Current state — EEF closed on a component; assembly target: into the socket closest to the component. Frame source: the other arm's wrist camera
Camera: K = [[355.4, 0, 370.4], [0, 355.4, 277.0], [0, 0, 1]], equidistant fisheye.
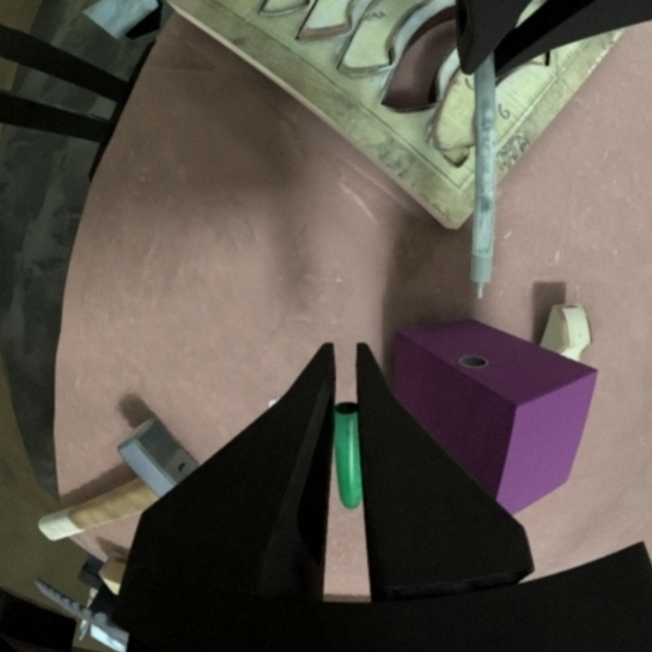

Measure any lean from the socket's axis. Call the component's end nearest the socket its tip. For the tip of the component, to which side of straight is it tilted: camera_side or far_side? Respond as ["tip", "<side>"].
["tip", "far_side"]
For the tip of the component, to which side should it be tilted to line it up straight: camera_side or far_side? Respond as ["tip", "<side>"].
["tip", "camera_side"]
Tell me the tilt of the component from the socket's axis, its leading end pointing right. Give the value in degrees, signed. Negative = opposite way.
-2
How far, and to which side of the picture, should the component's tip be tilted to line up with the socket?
2° to the right
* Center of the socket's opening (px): [473, 361]
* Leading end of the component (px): [479, 298]
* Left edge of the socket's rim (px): [461, 360]
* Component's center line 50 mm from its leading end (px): [485, 159]
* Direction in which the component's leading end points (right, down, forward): [0.01, 0.96, 0.28]
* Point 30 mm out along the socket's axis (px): [479, 285]
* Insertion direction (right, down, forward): [0.01, 0.98, 0.17]
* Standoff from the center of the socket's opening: 25.3 mm
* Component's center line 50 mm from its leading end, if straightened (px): [481, 161]
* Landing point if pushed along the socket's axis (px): [474, 361]
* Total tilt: 6 degrees
